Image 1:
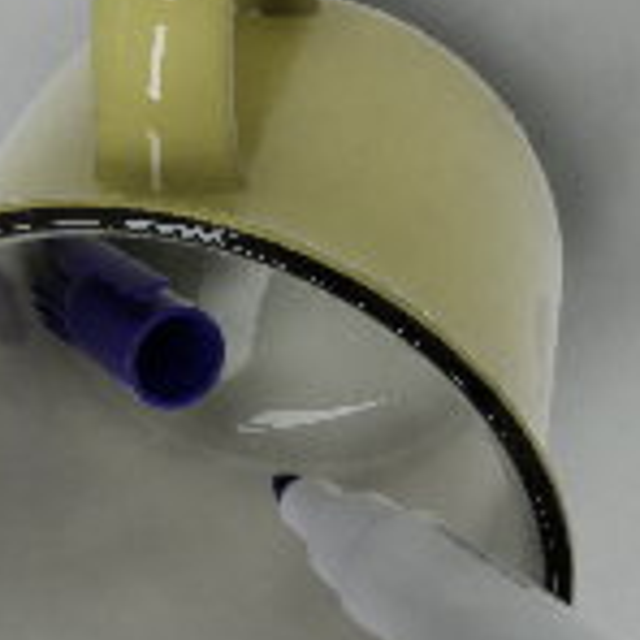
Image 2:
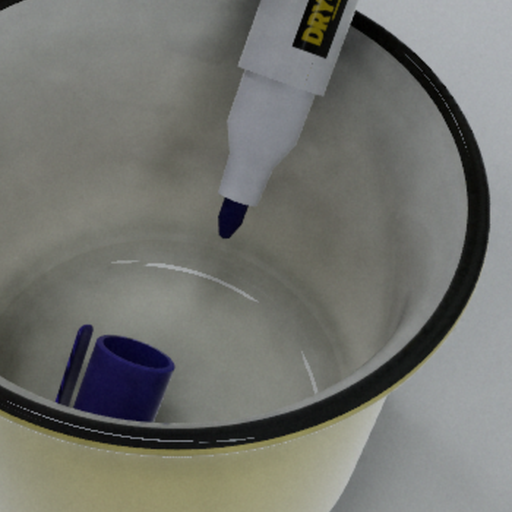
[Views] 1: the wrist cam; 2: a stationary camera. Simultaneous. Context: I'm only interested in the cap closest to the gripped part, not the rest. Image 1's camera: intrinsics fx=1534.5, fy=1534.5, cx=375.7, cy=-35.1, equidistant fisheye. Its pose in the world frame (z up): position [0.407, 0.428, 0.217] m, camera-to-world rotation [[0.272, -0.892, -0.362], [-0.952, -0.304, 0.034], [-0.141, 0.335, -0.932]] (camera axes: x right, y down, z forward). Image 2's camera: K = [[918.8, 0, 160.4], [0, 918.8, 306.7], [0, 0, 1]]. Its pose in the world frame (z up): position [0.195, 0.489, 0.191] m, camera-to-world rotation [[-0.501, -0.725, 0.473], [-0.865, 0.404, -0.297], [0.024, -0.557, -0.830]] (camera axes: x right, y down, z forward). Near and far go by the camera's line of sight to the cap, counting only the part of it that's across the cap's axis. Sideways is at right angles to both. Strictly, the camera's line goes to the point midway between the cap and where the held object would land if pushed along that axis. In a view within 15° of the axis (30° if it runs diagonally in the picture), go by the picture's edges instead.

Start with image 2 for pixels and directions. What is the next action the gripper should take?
Shift the gripped part 7.5 mm left and 4.0 mm away from the camera. Then push it straight in.
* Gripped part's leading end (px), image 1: (276, 479)
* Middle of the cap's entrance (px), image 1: (177, 359)
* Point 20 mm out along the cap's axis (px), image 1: (245, 405)
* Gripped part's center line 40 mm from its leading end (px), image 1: (450, 609)
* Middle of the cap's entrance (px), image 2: (136, 352)
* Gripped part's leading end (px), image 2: (223, 238)
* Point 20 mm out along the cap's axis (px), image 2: (172, 254)
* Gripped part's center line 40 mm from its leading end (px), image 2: (305, 12)
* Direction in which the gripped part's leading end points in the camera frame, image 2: [-0.32, 0.91, 0.28]
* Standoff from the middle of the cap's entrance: 26.5 mm
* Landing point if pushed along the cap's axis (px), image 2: (172, 372)
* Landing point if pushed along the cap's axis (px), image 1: (184, 412)
